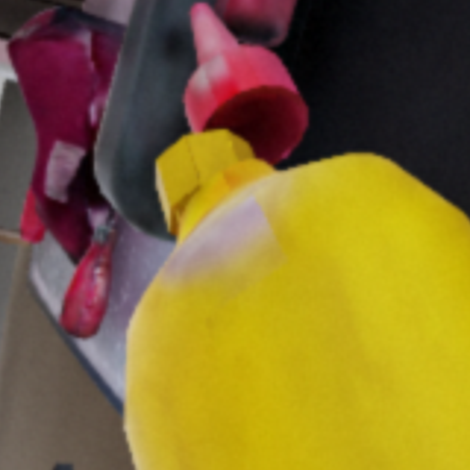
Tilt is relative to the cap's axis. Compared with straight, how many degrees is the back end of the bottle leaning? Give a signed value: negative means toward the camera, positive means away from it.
+4°
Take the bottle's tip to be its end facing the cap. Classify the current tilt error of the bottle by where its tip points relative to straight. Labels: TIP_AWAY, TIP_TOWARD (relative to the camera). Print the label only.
TIP_TOWARD
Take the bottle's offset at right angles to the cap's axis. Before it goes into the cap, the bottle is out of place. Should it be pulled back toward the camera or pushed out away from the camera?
Pushed out
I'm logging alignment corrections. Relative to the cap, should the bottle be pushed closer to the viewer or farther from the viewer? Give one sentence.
It should be pushed farther from the viewer.
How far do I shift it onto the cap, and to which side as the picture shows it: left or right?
9 mm to the right
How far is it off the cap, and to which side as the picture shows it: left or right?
9 mm to the left
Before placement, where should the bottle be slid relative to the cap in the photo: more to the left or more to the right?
It should be slid more to the right.
